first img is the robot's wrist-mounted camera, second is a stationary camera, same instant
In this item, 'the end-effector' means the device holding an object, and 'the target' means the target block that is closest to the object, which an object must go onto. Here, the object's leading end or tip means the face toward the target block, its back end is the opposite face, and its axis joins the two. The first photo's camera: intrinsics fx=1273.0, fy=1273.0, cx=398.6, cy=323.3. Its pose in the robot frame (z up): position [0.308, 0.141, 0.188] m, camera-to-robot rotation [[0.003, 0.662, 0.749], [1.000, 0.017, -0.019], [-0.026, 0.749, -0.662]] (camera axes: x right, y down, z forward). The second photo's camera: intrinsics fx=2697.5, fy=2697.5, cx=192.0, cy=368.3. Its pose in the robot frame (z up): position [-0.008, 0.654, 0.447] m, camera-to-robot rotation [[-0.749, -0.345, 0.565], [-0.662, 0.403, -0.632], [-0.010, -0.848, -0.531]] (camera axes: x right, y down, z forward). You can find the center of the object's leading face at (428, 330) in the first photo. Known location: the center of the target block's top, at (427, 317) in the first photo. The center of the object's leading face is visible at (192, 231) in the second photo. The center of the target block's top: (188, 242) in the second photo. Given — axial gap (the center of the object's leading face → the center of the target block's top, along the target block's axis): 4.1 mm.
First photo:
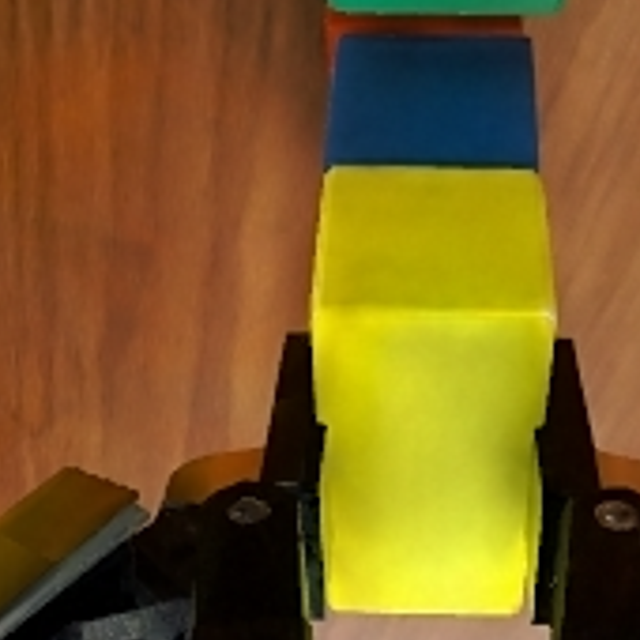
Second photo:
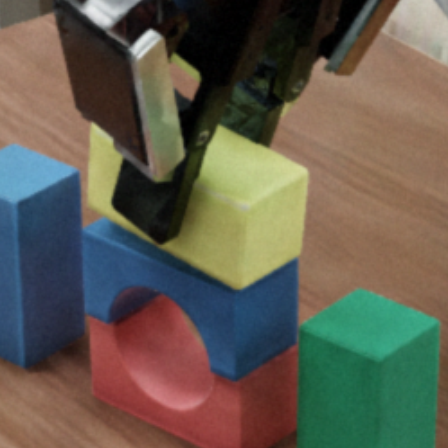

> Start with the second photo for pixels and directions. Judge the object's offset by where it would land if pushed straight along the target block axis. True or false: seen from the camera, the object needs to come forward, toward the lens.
False
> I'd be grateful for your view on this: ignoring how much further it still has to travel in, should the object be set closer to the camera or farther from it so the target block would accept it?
farther
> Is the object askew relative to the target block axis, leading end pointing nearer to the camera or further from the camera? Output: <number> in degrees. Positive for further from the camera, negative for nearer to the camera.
4
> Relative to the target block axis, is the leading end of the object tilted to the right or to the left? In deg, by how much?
4° left
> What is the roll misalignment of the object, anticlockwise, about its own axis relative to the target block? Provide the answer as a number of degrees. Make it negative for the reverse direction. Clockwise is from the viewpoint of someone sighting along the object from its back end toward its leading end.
0
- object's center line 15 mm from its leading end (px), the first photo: (427, 403)
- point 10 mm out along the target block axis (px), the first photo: (427, 368)
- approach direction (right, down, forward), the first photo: [0.03, -0.75, 0.66]
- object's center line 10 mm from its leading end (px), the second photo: (195, 202)
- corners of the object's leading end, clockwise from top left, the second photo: (84, 208), (150, 173), (303, 255), (238, 293)
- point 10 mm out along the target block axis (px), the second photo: (188, 211)
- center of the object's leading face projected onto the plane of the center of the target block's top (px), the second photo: (193, 244)
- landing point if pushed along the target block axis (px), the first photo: (428, 309)
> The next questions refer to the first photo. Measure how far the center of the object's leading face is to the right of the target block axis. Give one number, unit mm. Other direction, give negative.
0.1
